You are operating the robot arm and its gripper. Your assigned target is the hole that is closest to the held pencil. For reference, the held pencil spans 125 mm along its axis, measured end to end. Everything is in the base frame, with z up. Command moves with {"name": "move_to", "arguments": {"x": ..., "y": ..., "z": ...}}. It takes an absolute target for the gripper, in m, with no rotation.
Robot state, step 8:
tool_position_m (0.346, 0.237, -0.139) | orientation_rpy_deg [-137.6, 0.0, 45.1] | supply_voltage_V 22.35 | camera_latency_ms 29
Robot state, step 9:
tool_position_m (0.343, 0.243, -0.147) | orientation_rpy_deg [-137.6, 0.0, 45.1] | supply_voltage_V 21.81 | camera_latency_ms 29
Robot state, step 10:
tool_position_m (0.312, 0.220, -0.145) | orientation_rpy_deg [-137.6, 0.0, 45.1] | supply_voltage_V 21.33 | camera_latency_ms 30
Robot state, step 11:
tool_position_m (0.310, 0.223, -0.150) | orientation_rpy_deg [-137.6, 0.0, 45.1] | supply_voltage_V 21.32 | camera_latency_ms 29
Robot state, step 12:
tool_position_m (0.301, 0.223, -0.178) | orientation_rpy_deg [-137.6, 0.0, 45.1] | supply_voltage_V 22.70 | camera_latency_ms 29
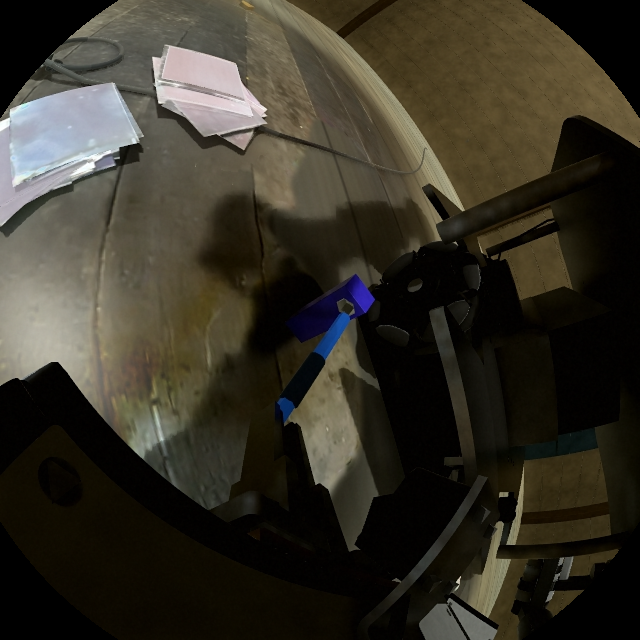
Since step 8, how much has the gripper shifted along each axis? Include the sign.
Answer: (-0.045, -0.014, -0.039)
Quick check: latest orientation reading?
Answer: [-137.6, 0.0, 45.1]
